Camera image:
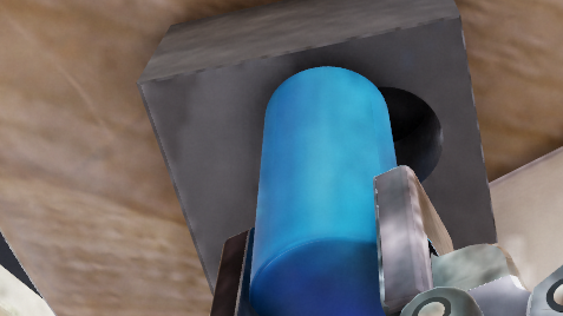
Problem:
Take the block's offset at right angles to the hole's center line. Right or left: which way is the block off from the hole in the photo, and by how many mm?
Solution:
Left, 12.8 mm

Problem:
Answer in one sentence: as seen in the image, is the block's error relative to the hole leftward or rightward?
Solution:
Its error is leftward.

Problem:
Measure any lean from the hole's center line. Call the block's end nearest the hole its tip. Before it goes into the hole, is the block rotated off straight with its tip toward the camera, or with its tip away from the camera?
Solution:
It's rotated with its tip toward the camera.

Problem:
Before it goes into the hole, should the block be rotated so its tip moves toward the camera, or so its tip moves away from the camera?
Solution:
It should be rotated so its tip moves away from the camera.

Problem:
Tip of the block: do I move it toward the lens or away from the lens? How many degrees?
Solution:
Away from the lens, 7°

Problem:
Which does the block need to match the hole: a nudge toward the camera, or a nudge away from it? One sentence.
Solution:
It needs a nudge away from the camera.
